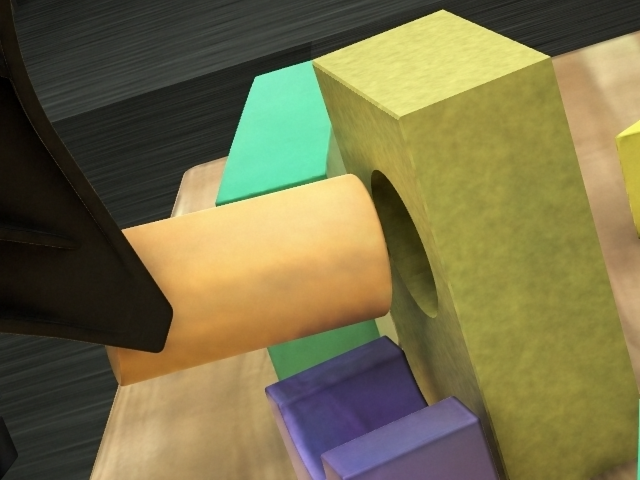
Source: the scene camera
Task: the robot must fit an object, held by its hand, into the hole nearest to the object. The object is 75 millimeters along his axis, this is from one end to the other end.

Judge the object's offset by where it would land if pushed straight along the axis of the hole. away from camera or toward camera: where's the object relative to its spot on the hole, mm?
away from camera, 9.7 mm

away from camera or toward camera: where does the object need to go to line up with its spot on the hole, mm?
toward camera, 9.7 mm

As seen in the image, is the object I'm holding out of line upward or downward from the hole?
upward

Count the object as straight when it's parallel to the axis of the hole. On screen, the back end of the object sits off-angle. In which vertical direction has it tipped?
Up

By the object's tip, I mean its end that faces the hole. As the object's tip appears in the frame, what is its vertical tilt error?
Tip tilted down

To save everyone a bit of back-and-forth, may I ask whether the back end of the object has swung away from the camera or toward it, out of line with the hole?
Toward

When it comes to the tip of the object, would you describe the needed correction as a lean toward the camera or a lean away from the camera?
Toward

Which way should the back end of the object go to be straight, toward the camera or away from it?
Away from the camera, by 2.9°.
